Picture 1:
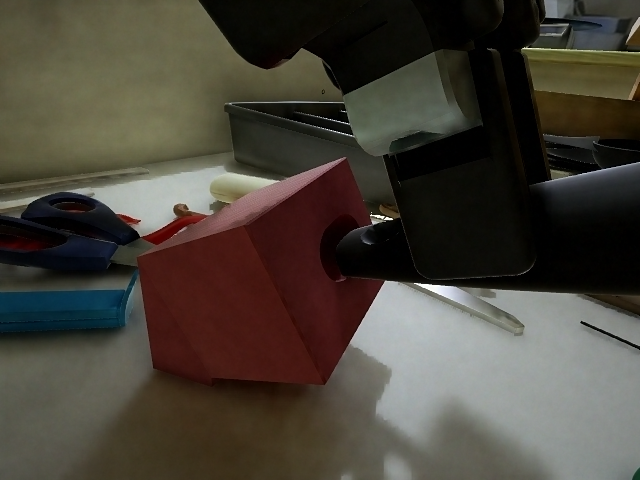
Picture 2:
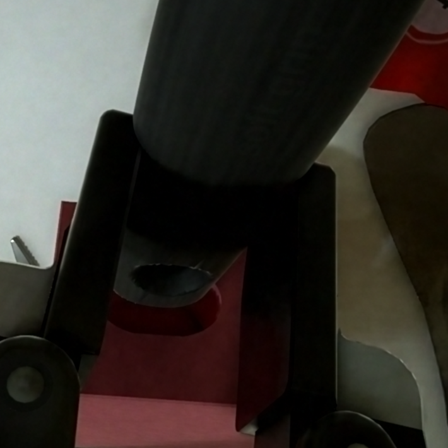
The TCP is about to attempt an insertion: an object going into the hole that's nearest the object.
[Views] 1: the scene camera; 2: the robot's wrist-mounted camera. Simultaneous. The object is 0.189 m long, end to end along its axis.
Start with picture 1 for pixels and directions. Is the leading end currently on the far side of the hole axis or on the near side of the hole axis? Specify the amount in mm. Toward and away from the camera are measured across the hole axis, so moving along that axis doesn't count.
far side, 2 mm

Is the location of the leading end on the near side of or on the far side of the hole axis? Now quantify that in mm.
far side, 2 mm

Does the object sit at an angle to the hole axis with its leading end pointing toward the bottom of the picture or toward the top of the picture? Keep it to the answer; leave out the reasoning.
up

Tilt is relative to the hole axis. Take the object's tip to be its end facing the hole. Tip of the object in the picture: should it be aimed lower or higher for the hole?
lower

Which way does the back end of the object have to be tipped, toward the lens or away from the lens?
Away from the lens

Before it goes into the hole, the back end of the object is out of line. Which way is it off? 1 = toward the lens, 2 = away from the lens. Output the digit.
1

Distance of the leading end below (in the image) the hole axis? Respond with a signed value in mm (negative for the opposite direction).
2

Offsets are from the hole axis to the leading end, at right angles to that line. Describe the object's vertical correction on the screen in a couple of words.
Move it up
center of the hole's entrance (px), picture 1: (343, 246)
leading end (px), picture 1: (349, 251)
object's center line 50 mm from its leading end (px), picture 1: (552, 233)
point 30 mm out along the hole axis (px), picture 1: (448, 224)
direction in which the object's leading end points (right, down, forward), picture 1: [-0.77, 0.09, 0.64]
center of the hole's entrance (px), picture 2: (159, 298)
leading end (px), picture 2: (155, 286)
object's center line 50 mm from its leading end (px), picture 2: (225, 129)
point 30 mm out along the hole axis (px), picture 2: (178, 224)
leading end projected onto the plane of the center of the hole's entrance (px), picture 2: (154, 287)
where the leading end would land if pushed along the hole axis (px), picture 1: (347, 251)
